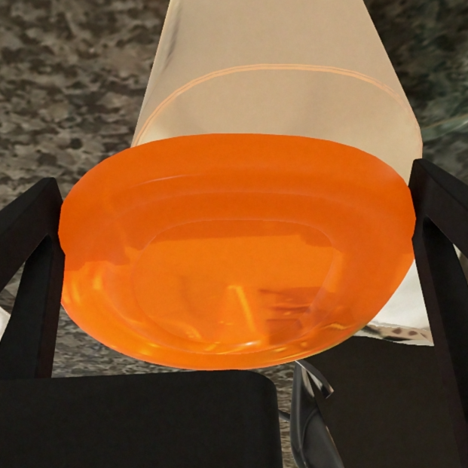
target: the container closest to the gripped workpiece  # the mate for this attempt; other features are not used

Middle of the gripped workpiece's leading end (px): (226, 271)
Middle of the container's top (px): (264, 223)
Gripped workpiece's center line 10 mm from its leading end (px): (227, 301)
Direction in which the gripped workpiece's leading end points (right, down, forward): [-0.03, -0.87, 0.50]
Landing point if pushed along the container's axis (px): (225, 227)
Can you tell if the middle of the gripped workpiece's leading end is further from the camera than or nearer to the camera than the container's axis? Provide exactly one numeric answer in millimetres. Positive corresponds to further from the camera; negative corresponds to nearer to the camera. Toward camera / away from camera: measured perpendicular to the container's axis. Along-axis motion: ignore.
0.8
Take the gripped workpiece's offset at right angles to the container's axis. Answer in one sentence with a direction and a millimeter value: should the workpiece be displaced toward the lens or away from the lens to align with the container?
It should be displaced 0.8 mm toward the lens.
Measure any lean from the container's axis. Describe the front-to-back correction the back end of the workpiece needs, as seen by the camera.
Leaning toward the camera
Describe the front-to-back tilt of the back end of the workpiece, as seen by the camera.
Leaning away from the camera
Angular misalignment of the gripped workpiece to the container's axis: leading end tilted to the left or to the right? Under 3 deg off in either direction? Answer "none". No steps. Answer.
none
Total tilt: 9 deg
